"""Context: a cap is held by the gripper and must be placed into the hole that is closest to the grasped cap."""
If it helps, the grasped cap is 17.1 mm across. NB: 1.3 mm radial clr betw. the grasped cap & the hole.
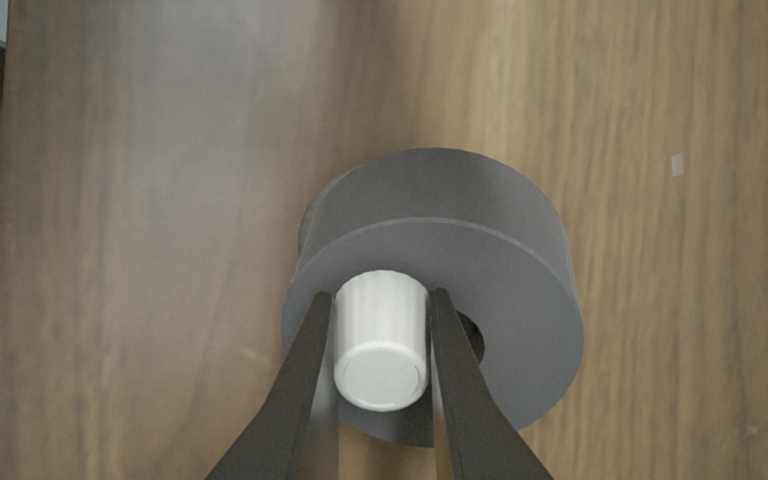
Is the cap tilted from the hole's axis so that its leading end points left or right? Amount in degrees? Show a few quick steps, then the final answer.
Leading end at [383, 308]
10 mm back along its center line: [382, 348]
If it were straight, that would be at [376, 347]
The difference has a component of 5.5 px right
At about 6.23 px/mm, that's 5.5 / 6.23 = 0.9 mm
Its tail end leans asin(0.9 / 10) = 5° that way, so its leading end points left
=> left, 5°
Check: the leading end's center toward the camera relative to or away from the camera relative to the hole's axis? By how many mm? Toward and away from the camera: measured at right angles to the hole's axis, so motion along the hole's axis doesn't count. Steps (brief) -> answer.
Leading end at [383, 308], hole at [429, 346]
Gap along the axis ≈ 2.0 mm
Pushed straight in, it lands at [384, 301]
Its miss has a component of 39.4 px toward the camera
Scale that way ≈ 4.35 px/mm
Offset = 39.4 / 4.35 = 9.1 mm
=> toward, 9.1 mm
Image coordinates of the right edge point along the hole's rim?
[484, 353]
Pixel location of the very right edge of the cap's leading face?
[433, 312]
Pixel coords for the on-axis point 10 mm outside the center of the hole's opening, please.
[426, 386]
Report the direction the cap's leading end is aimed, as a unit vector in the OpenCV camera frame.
[0.01, -0.56, 0.83]
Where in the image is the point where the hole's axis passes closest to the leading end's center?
[428, 354]
